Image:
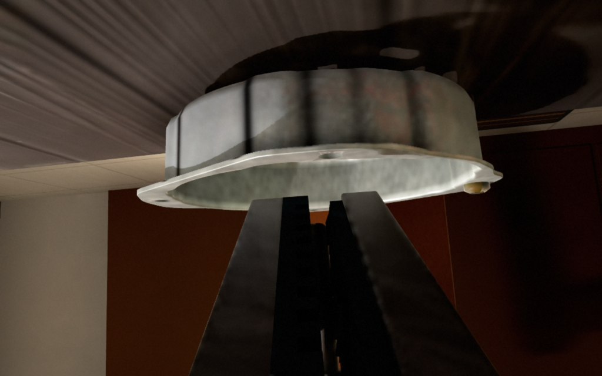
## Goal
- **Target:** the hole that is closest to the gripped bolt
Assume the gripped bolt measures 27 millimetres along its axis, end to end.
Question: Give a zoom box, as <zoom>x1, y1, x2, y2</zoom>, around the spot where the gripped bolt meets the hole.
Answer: <zoom>150, 76, 450, 376</zoom>
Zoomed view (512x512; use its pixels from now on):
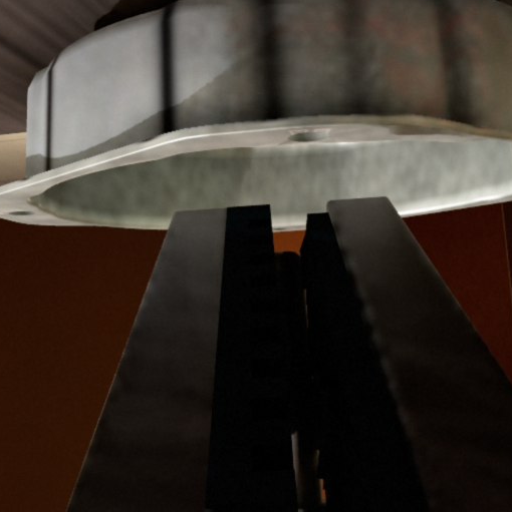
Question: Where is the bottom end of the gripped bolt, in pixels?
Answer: [282, 253]
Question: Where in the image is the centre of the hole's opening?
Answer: [308, 136]
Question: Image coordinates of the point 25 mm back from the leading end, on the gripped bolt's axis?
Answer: [301, 506]
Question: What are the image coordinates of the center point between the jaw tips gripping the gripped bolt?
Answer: [288, 319]
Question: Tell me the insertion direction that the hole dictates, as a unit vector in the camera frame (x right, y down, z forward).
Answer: [-0.05, -0.99, 0.16]
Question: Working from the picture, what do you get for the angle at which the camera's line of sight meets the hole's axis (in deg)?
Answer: 76.9 deg
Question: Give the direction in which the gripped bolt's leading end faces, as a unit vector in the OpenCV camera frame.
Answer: [-0.07, -0.97, 0.25]
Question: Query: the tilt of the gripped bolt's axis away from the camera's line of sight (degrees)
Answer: 80.4 deg
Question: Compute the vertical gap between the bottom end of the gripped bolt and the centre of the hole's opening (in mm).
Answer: 13.2 mm
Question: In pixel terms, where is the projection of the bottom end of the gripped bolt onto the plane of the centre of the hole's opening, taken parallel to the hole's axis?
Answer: [275, 131]
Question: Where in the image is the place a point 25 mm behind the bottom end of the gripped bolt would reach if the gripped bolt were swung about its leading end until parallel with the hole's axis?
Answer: [297, 502]
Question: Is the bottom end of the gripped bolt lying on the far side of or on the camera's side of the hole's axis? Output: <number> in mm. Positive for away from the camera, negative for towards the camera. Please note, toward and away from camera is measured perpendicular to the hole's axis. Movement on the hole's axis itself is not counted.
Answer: -3.5
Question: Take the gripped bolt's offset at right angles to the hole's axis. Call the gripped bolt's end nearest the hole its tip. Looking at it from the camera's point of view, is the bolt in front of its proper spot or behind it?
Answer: front
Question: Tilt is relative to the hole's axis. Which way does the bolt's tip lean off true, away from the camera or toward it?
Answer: Away
